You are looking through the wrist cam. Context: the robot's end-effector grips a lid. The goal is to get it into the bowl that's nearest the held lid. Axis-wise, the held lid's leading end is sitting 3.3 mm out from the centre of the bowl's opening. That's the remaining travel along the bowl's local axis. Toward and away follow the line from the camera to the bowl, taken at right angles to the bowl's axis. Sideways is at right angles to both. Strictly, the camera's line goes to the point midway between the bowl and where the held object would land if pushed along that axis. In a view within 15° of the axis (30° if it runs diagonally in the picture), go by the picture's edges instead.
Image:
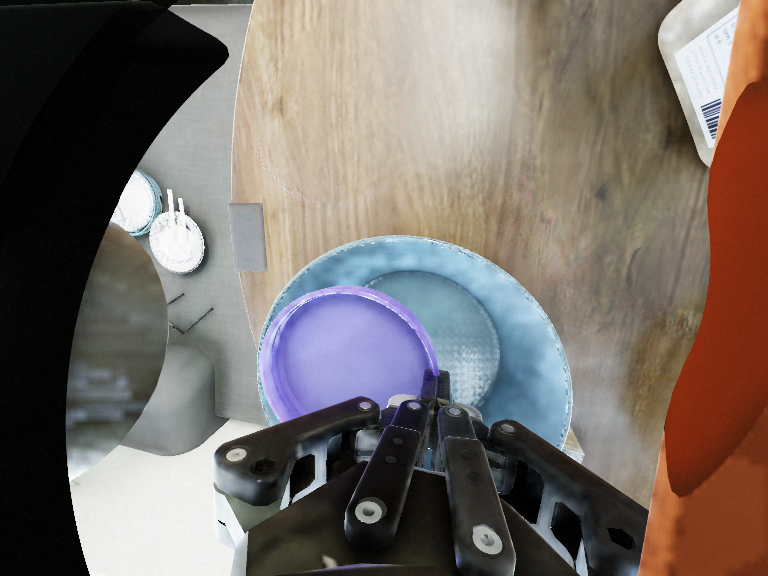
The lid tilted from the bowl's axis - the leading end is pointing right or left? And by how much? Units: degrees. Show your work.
Leading end at [353, 367]
10 mm back along its center line: [348, 375]
If it were straight, that would be at [348, 375]
The difference has a component of 0.0 px right
At about 1.92 px/mm, that's 0.0 / 1.92 = 0.0 mm
Its rear end leans asin(0.0 / 10) = 0° that way
Answer: 0 deg

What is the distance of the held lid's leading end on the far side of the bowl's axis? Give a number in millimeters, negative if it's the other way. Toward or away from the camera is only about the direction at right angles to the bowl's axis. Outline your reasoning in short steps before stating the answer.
Leading end at [353, 367], bowl at [399, 396]
Gap along the axis ≈ 3.3 mm
Pushed straight in, it lands at [355, 364]
Its miss has a component of 8.0 px toward the camera
Scale that way ≈ 1.61 px/mm
Offset = 8.0 / 1.61 = 5.0 mm
Answer: -5.0

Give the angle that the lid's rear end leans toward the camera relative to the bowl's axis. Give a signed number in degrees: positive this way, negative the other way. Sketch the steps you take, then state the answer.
If it were straight, the lid would be seen about 30° from end-on
It's seen about 30° from end-on
Its rear end leans 30 - 30 = 0°
Answer: 0
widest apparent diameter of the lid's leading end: 168 px
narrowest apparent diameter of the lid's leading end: 149 px
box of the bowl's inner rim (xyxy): [262, 242, 566, 526]
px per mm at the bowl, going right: 1.8
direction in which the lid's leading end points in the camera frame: [0.21, -0.21, 0.96]
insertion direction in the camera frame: [0.21, -0.21, 0.96]
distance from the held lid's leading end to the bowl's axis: 29.8 mm
